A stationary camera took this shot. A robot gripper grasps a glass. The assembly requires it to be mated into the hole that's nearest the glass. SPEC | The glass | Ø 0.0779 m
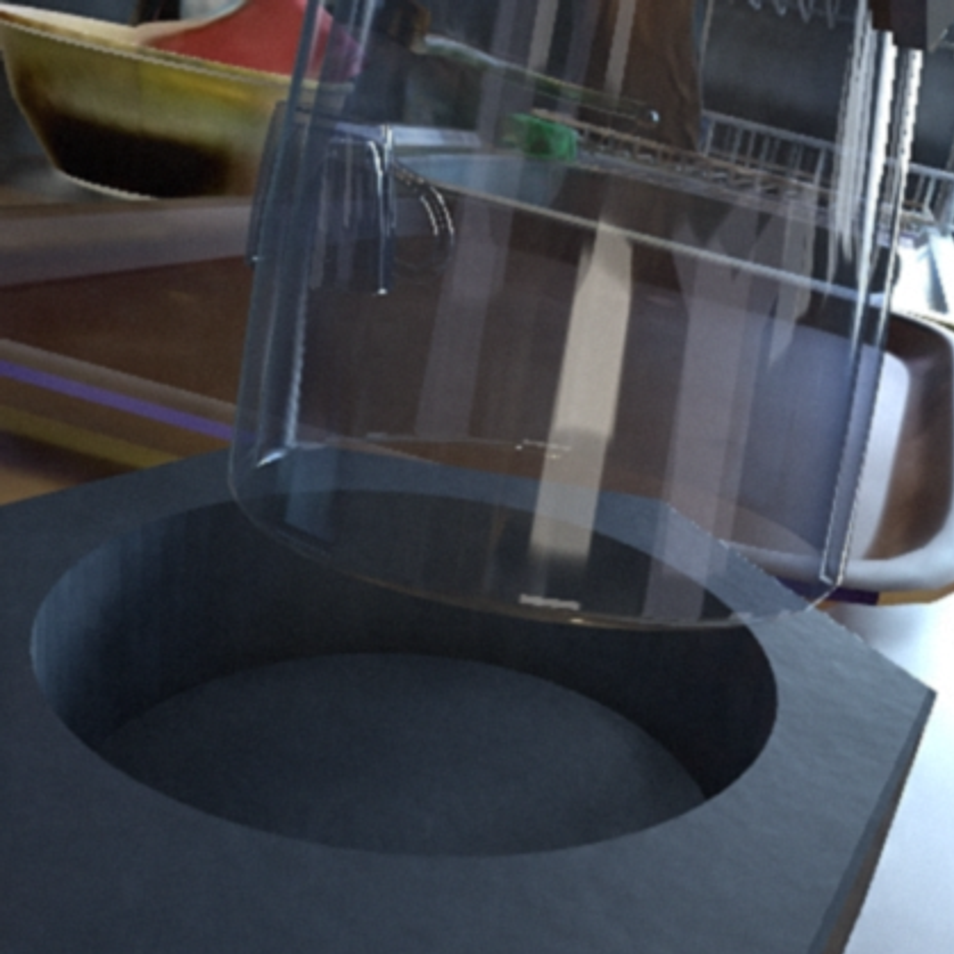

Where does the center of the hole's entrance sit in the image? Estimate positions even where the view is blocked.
(442, 625)

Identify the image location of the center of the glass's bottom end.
(551, 518)

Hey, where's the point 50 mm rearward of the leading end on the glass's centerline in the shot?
(615, 120)

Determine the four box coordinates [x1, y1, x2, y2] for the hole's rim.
[31, 490, 778, 856]

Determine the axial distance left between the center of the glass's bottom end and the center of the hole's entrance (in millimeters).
7.9 mm

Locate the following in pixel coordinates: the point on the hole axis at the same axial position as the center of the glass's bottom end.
(451, 564)

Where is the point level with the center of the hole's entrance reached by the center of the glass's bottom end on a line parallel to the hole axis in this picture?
(542, 571)

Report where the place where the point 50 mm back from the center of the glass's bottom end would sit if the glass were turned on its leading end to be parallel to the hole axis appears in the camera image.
(623, 120)

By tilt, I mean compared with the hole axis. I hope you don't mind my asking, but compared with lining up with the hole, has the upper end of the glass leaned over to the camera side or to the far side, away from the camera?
Far side

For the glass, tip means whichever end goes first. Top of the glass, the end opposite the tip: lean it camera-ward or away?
Camera-ward

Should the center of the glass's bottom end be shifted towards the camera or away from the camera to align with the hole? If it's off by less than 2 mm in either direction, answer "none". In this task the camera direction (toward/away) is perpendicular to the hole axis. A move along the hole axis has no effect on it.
Towards

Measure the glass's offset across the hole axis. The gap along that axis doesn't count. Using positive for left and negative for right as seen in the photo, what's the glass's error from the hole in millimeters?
-10.9 mm

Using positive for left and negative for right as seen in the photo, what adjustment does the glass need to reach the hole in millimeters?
+10.9 mm

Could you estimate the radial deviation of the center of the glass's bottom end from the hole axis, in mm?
21.7 mm
